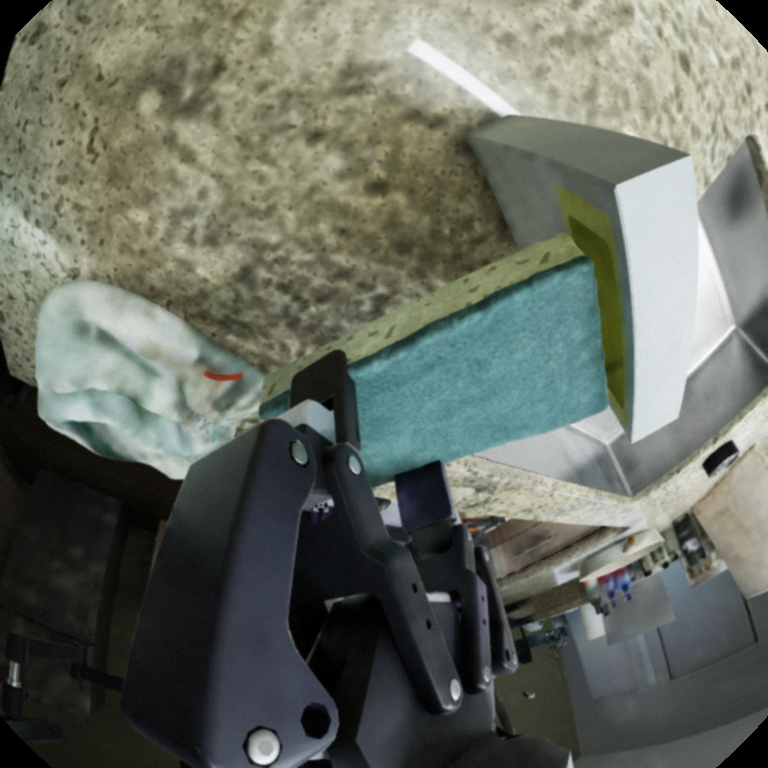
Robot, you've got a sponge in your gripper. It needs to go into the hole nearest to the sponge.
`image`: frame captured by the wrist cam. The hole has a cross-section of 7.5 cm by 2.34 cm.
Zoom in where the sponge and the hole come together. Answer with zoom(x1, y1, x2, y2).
zoom(290, 160, 670, 540)
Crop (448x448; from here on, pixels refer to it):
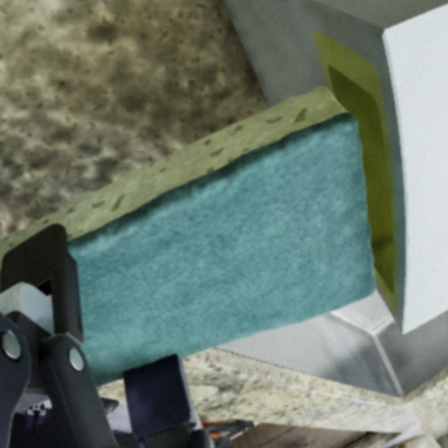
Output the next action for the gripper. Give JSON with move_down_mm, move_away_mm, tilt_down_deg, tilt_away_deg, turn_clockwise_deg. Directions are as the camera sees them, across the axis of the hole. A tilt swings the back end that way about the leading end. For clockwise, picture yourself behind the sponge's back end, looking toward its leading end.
{"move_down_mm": -0.5, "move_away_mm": -3.3, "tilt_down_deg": 4, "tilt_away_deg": -4, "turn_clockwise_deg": 0}
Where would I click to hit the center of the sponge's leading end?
(361, 200)
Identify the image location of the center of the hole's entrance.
(369, 193)
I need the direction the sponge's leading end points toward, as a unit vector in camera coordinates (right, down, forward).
[0.85, -0.36, -0.39]
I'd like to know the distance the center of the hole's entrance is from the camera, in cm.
12.2 cm
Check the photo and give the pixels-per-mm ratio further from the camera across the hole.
1.1
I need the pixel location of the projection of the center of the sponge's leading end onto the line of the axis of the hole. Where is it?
(364, 196)
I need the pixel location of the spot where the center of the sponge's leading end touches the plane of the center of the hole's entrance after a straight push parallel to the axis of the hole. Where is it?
(367, 197)
